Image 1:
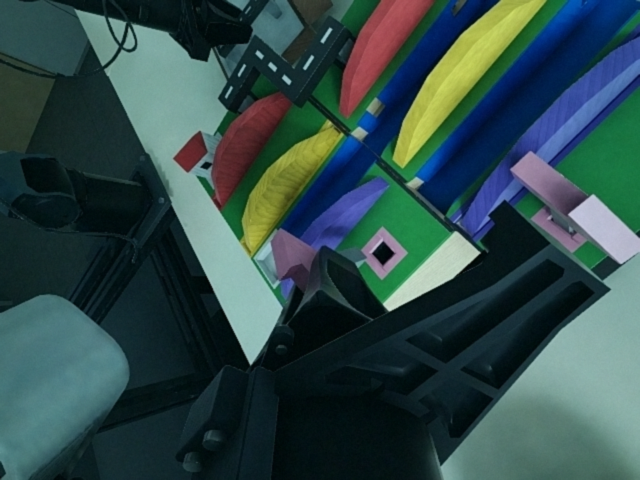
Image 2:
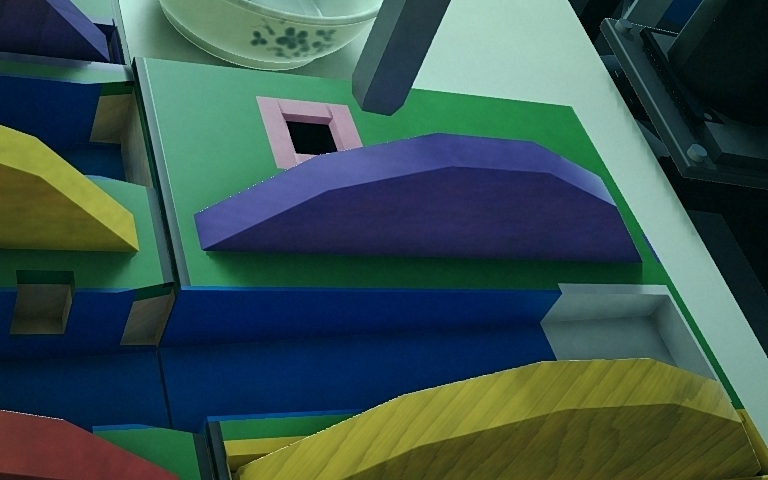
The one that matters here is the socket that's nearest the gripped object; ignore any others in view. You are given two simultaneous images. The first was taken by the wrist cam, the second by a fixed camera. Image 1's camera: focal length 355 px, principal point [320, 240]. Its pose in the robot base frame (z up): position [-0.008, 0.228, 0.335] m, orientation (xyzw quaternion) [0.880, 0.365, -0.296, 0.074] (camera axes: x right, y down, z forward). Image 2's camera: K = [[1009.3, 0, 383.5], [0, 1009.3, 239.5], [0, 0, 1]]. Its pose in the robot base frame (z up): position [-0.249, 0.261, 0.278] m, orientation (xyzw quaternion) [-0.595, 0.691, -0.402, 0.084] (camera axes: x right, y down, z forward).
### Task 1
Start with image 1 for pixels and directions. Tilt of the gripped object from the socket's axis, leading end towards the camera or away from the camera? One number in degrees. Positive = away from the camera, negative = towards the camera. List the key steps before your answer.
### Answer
Leading end at [359, 256]
50 mm back along its center line: [317, 271]
If it were straight, that would be at [310, 252]
The difference has a component of 7.9 px towards the camera
At about 1.64 px/mm, that's 7.9 / 1.64 = 4.8 mm
Its rear end leans asin(4.8 / 50) = 6° that way, so its leading end points away from the camera
Answer: 6
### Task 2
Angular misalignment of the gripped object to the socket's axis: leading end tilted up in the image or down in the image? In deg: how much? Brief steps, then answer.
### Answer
Leading end at [359, 256]
50 mm back along its center line: [317, 271]
If it were straight, that would be at [310, 252]
The difference has a component of 18.6 px down in the image
At about 2.03 px/mm, that's 18.6 / 2.03 = 9.2 mm
Its rear end leans asin(9.2 / 50) = 11° that way, so its leading end points up in the image
Answer: up, 11 degrees
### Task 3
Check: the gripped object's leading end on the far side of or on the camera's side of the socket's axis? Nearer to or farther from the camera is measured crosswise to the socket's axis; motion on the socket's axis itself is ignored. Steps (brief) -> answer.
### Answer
Image 1: leading end at [359, 256], socket at [382, 253]
Image 2: leading end at [371, 105], socket at [314, 135]
Let g be the gap along the axis, d the offset away from image 1's camera, and s the offset downward in image 1
s ≈ 3.9 mm
In image 1 it looks 13.4 mm out along the axis: 0.43 g + 0.9 d - 0.02 s = 13.4
In image 2 it looks 11.4 mm out along the axis: 0.79 g - 0.22 d + 0.57 s = 11.4
Solving: g = 13.9 mm, d = 8.3 mm
Answer: far side
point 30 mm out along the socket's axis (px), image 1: [359, 250]
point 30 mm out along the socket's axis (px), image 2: [358, 34]
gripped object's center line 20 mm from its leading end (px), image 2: [404, 27]
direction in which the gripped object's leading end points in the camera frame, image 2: [-0.37, 0.78, 0.50]
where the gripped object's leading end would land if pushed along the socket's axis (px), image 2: [350, 149]
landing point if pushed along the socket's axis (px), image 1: [369, 257]
